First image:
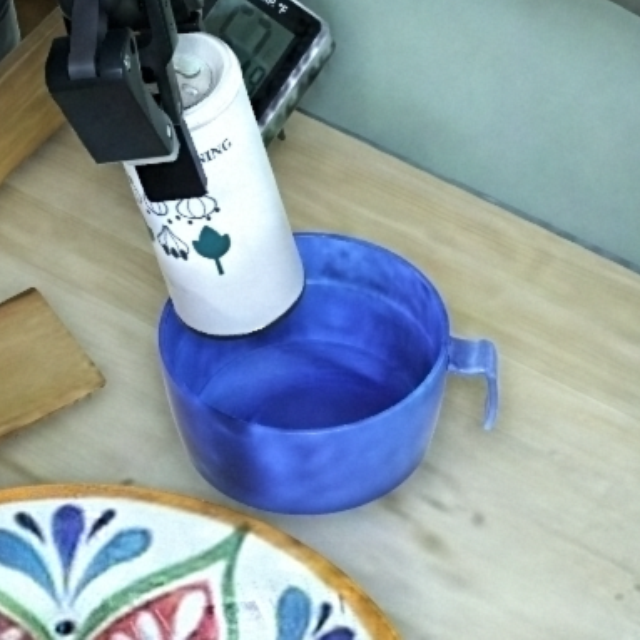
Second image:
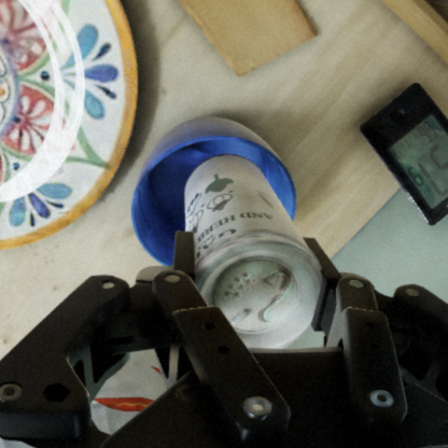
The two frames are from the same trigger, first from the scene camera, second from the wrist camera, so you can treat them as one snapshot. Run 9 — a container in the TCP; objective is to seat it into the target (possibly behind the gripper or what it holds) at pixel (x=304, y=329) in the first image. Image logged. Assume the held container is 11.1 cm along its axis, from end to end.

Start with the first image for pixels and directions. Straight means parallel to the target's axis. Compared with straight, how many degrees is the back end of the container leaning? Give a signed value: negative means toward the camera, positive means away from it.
-2°
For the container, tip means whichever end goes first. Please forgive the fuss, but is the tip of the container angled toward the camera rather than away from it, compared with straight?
No
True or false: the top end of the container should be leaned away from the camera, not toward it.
True
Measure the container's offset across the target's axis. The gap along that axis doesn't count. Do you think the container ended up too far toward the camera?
No
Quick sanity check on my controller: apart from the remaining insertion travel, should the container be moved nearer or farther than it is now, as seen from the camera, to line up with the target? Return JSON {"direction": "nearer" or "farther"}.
{"direction": "nearer"}
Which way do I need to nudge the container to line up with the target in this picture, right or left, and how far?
Right, 23.1 mm
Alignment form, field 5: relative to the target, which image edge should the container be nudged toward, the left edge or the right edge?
Right edge
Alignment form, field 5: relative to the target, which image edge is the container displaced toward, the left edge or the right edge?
Left edge
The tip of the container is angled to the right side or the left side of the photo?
It is angled to the right side.
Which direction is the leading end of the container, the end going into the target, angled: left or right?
right
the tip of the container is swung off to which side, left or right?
right
